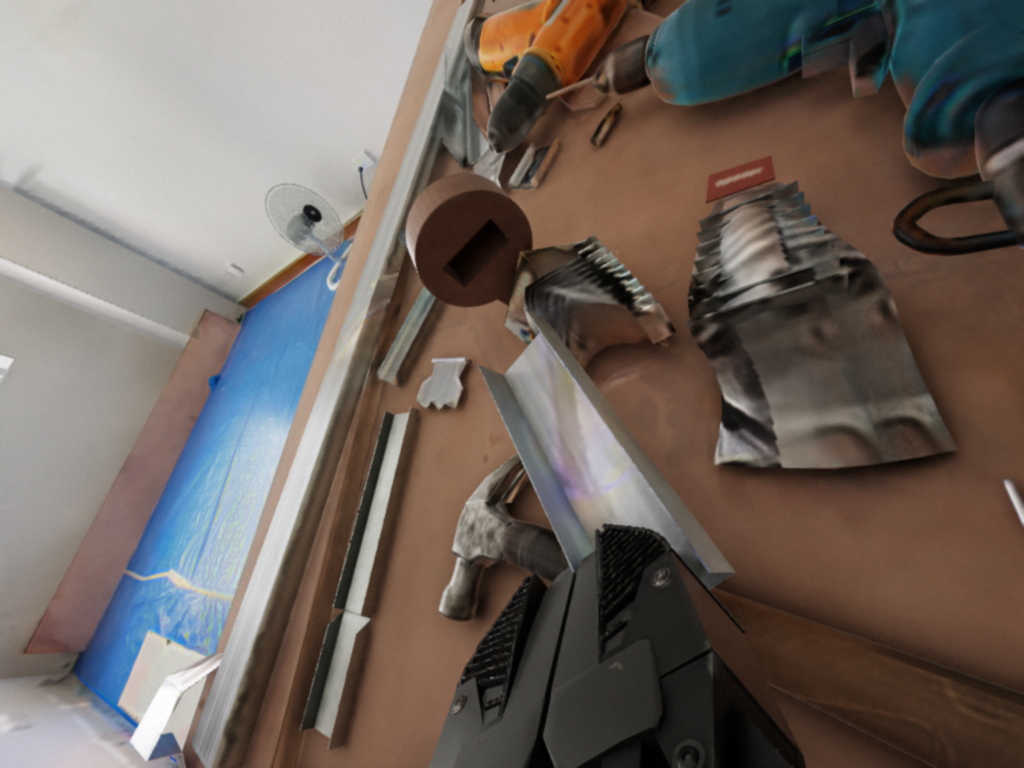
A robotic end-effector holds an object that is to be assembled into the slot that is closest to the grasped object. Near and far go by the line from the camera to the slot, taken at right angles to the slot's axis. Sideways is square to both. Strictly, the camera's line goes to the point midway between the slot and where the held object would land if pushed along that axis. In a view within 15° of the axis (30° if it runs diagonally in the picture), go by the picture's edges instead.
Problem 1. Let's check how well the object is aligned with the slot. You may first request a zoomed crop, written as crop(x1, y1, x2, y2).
crop(380, 180, 860, 660)
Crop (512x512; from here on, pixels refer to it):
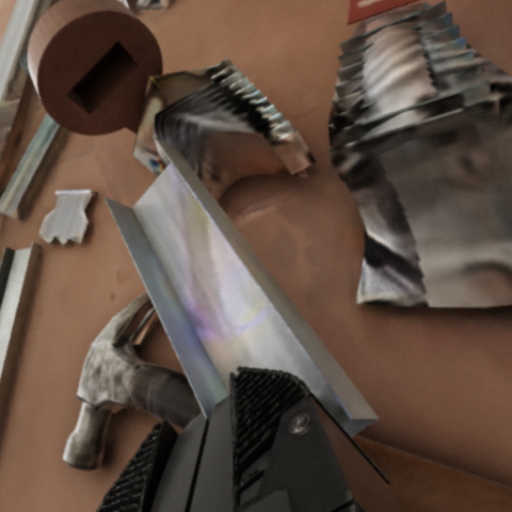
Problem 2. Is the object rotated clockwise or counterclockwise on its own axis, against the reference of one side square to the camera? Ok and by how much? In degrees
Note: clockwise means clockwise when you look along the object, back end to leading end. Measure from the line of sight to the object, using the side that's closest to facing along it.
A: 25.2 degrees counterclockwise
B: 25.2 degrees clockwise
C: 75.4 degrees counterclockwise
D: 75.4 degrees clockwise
A
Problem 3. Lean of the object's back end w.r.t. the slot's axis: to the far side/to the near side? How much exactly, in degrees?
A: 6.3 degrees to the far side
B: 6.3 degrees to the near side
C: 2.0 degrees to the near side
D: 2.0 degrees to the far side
C
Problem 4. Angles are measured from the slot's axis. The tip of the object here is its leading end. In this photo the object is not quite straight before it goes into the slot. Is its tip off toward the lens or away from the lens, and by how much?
Away from the lens, 2.0°
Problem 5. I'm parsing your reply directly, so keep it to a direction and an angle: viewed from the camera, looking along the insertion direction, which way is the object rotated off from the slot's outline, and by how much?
counterclockwise 9.9°
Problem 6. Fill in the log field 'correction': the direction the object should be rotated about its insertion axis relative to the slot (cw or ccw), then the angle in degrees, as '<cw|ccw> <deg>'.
cw 9.9
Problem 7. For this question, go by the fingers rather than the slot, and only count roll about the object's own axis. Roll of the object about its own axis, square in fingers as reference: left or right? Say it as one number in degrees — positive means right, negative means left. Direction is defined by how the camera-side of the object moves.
-11.6
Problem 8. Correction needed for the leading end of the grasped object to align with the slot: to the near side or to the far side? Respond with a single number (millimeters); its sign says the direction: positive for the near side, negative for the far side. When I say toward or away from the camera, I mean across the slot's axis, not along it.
20
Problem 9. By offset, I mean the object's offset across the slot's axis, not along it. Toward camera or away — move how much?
20 mm toward the camera.
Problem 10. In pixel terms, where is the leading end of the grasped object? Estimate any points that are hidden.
(142,174)
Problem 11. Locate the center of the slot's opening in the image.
(103,79)
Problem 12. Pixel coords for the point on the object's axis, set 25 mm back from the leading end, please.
(159,203)
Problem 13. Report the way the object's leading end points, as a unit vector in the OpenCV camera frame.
[-0.34, -0.64, 0.69]
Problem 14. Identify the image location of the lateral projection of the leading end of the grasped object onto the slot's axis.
(142,140)
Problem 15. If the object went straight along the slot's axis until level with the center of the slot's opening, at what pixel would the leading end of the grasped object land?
(104,111)
